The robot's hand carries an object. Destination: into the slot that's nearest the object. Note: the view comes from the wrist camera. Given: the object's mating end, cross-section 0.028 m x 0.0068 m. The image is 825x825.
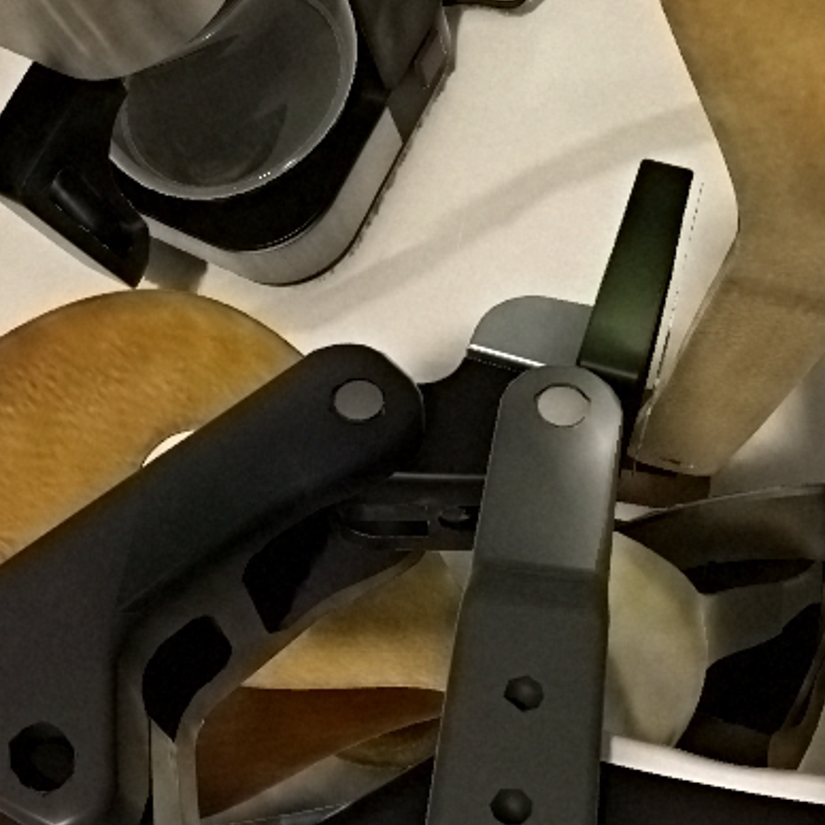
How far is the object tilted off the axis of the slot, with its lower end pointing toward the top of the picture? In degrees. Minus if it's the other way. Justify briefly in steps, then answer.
Lower end at x=667, y=460
50 mm back along its center line: x=685, y=429
If it were straight, that would be at x=674, y=427
The difference has a component of 1.9 px toward the bottom of the picture
At about 3.8 px/mm, that's 1.9 / 3.8 = 0.5 mm
Its top leans asin(0.5 / 50) = 1° that way, so its lower end points toward the top of the picture
Final answer: 1
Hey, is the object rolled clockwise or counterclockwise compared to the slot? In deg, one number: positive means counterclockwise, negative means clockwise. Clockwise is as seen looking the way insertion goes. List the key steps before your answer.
Across its lower end, its midline runs from x=644, y=454 to x=690, y=466
Matched to the slot, that would run from x=643, y=456 to x=691, y=464
So it's rolled about 5° clockwise
Final answer: -5
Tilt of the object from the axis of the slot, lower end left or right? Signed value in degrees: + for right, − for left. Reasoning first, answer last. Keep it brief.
Lower end at x=667, y=460
50 mm back along its center line: x=685, y=429
If it were straight, that would be at x=674, y=427
The difference has a component of 11.7 px right
At about 3.95 px/mm, that's 11.7 / 3.95 = 3.0 mm
Its top leans asin(3.0 / 50) = 3° that way, so its lower end points left
Final answer: -3
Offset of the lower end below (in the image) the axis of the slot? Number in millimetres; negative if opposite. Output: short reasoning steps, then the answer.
Lower end at x=667, y=460, slot at x=632, y=455
Gap along the axis ≈ 28.3 mm
Pushed straight in, it lands at x=664, y=474
Its miss has a component of 19.1 px toward the bottom of the picture
Scale that way ≈ 2.9 px/mm
Offset = 19.1 / 2.9 = 6.6 mm
Final answer: 6.6
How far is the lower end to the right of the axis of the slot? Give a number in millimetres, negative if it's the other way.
10.7
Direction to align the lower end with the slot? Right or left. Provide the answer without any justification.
Left
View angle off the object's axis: 11°
